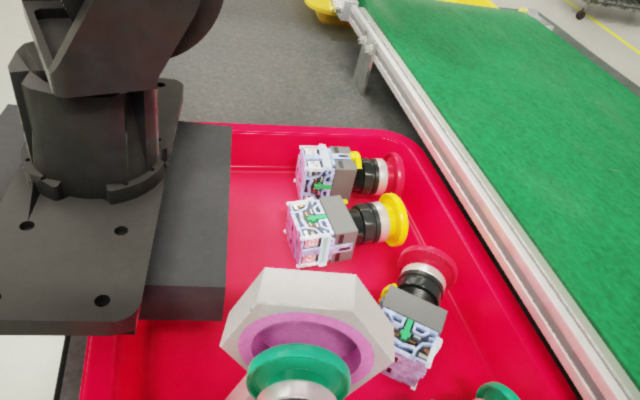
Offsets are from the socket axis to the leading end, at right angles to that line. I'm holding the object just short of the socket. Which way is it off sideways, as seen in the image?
Left.
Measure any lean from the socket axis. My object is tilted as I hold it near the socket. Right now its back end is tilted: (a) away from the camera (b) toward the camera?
b
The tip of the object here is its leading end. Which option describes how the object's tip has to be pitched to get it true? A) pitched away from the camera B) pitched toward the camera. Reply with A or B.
B
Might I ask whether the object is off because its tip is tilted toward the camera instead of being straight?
No
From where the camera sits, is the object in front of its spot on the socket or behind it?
behind
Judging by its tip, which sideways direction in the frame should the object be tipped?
Right
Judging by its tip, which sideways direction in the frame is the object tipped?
Left
